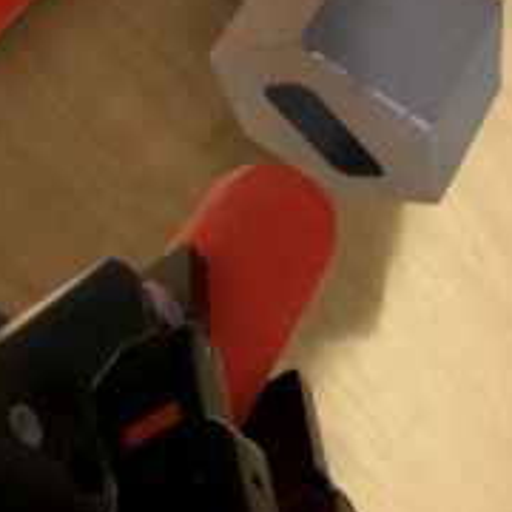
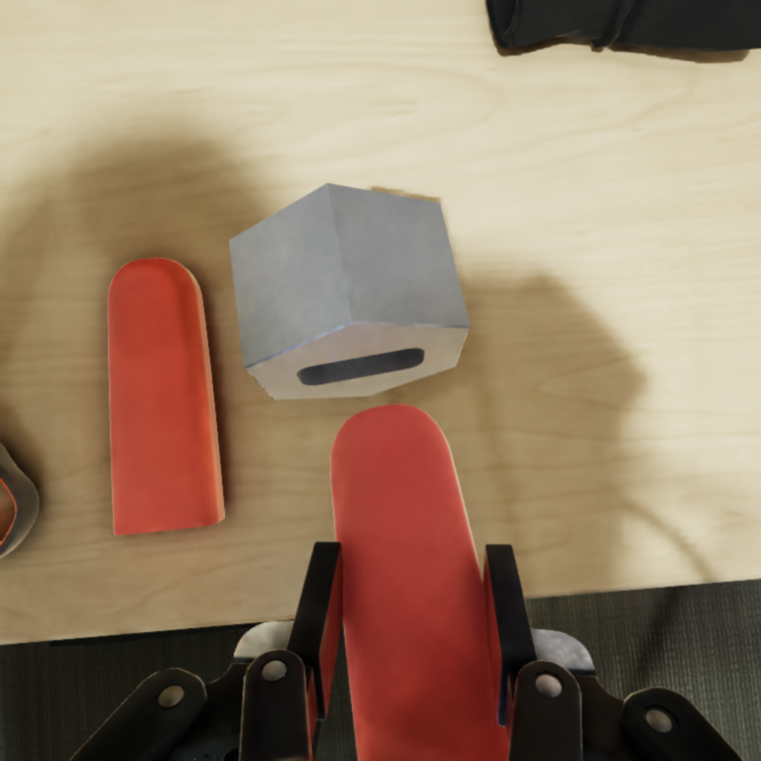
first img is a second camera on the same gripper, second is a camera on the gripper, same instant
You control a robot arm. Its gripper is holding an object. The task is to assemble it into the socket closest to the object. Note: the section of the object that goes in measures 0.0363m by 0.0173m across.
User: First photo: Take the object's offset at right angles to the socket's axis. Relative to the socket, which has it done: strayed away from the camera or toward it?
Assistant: away
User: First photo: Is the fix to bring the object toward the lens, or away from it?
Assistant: Toward the lens, 5.0 mm.
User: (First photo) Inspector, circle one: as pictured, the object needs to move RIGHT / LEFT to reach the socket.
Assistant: Left
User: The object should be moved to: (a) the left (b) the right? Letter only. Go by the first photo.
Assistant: a
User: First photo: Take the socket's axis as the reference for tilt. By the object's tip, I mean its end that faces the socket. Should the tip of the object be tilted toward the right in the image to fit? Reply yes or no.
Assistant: no
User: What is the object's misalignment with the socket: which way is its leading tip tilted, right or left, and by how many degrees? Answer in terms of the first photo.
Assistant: Right, 2 degrees
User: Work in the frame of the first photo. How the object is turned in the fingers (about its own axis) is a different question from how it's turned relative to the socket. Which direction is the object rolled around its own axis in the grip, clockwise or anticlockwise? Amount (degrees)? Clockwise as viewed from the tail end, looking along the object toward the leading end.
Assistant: Anticlockwise, 7°
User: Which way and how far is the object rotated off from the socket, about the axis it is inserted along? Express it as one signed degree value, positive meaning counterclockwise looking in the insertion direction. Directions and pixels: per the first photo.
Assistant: +10°
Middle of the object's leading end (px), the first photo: (301, 181)
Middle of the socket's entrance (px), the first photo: (324, 132)
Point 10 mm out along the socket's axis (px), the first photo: (306, 162)
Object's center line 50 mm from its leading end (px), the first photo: (201, 338)
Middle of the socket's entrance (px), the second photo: (361, 367)
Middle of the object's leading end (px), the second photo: (382, 409)
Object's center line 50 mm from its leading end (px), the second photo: (410, 578)
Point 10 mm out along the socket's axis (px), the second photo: (367, 398)
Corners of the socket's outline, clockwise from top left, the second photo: (293, 369), (425, 345), (422, 366), (304, 387)
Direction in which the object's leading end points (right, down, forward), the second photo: [-0.16, -0.95, 0.25]
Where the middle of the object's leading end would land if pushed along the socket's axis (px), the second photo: (374, 368)
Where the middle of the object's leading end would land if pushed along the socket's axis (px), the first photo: (324, 142)
